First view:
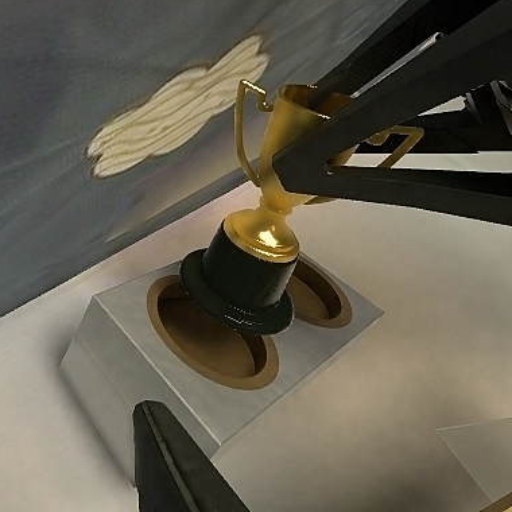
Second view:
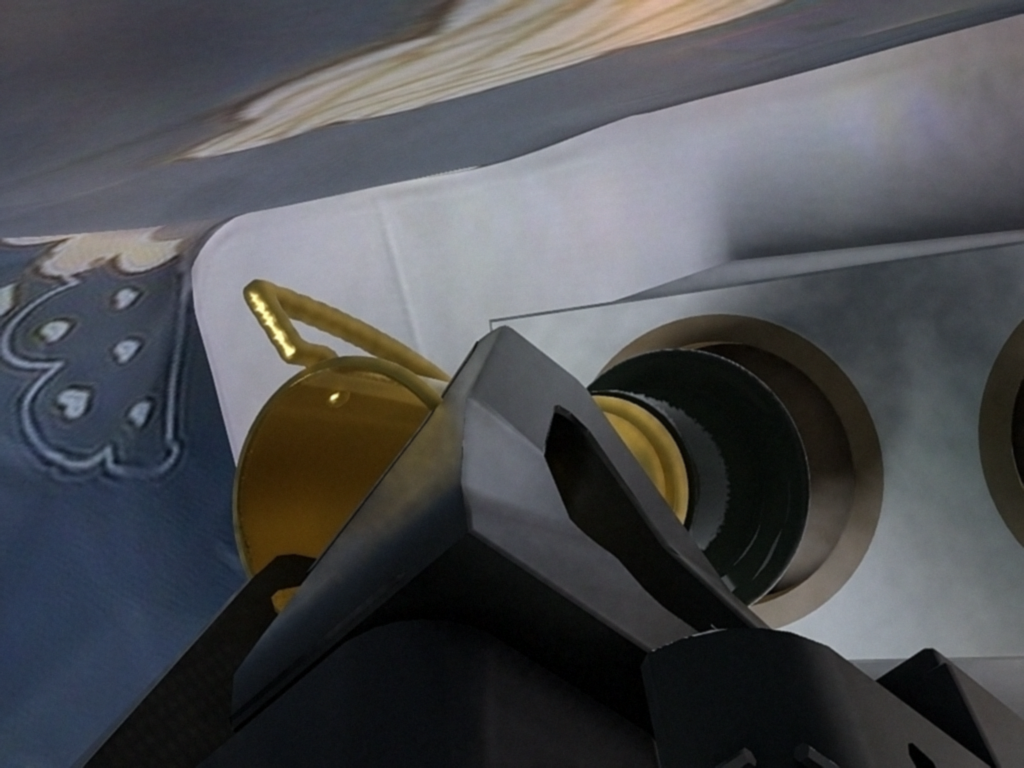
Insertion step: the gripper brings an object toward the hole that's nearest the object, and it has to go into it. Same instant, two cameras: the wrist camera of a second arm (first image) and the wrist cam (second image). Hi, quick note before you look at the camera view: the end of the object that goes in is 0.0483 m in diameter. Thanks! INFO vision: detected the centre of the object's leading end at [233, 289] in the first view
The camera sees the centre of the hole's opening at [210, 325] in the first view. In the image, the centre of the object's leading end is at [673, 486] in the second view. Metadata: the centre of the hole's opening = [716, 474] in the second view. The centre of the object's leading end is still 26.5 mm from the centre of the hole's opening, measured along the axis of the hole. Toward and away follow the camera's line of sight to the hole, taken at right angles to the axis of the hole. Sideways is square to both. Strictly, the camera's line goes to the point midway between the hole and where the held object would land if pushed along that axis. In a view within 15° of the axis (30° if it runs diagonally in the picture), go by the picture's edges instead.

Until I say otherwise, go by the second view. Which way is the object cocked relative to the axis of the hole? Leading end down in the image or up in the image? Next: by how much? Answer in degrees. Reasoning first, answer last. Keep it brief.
Leading end at [673, 486]
50 mm back along its center line: [542, 493]
If it were straight, that would be at [574, 514]
The difference has a component of 19.4 px up in the image
At about 7.26 px/mm, that's 19.4 / 7.26 = 2.7 mm
Its rear end leans asin(2.7 / 50) = 3° that way, so its leading end points down in the image
Answer: down, 3 degrees
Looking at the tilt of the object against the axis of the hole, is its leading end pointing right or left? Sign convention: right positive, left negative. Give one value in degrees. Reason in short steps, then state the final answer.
Leading end at [673, 486]
50 mm back along its center line: [542, 493]
If it were straight, that would be at [574, 514]
The difference has a component of 33.1 px left
At about 6.78 px/mm, that's 33.1 / 6.78 = 4.9 mm
Its rear end leans asin(4.9 / 50) = 6° that way, so its leading end points right
Answer: 6
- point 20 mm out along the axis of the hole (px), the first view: [228, 297]
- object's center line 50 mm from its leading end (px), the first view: [276, 202]
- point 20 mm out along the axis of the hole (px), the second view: [690, 482]
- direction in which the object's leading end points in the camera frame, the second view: [0.48, 0.05, 0.87]
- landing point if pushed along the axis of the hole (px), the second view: [710, 475]
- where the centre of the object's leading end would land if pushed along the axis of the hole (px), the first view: [208, 326]
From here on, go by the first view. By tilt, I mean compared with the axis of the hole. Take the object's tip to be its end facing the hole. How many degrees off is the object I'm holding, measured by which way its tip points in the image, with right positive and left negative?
5°
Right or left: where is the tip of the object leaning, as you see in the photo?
right
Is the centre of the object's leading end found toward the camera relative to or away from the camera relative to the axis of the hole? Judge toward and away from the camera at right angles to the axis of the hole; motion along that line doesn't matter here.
toward
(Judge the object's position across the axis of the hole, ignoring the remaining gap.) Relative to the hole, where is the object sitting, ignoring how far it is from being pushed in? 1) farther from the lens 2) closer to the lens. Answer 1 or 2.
2
